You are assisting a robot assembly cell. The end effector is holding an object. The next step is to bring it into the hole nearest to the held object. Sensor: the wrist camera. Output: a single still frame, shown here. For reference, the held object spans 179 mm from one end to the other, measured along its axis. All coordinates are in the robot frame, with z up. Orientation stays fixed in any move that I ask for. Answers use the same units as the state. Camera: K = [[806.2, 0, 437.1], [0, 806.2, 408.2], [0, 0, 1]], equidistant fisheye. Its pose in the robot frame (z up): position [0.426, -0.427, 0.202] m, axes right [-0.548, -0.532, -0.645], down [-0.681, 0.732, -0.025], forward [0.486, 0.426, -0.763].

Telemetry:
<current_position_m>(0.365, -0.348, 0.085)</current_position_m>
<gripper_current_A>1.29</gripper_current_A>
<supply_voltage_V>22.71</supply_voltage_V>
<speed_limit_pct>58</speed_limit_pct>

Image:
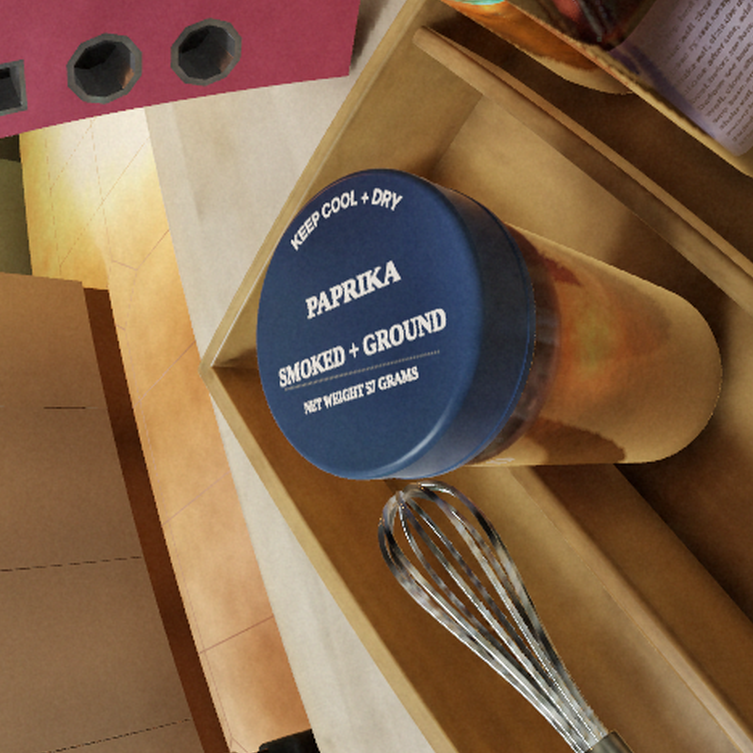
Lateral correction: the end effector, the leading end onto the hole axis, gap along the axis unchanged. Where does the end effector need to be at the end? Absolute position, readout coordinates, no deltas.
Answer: (0.365, -0.346, 0.084)
